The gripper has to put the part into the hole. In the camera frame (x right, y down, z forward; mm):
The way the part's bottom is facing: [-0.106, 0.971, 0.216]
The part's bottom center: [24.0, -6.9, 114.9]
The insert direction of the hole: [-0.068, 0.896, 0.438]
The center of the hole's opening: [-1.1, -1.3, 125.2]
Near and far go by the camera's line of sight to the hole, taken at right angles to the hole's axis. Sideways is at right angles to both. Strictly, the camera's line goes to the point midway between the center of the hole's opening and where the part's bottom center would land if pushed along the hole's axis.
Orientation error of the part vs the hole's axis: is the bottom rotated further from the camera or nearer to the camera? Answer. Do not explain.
Nearer

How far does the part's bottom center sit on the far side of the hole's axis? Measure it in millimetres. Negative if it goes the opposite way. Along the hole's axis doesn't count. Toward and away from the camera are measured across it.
-3.5

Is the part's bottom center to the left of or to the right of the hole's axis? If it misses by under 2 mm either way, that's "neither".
Right

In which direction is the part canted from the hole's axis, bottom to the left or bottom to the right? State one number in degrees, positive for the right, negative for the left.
-0.5
